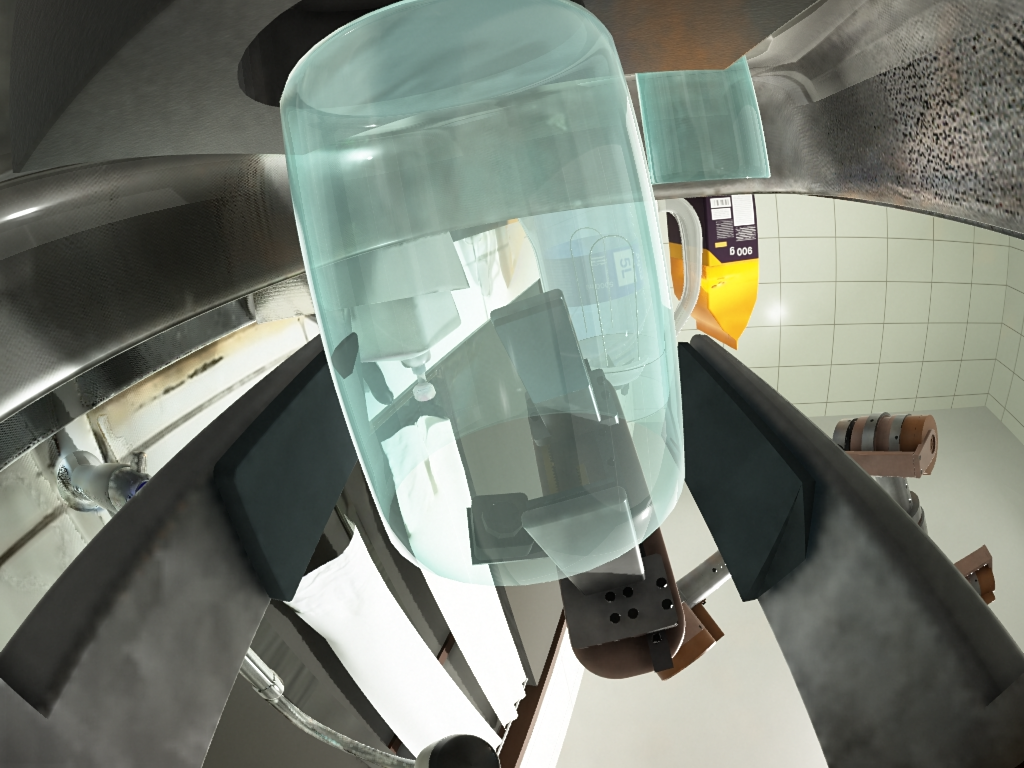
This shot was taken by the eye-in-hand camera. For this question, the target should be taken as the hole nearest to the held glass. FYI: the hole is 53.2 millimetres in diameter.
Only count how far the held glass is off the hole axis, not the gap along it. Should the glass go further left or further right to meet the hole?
left
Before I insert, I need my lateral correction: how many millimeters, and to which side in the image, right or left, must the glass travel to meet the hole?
4.4 mm, left
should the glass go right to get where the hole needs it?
no
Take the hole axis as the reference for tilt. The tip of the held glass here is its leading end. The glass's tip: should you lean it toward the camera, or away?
toward
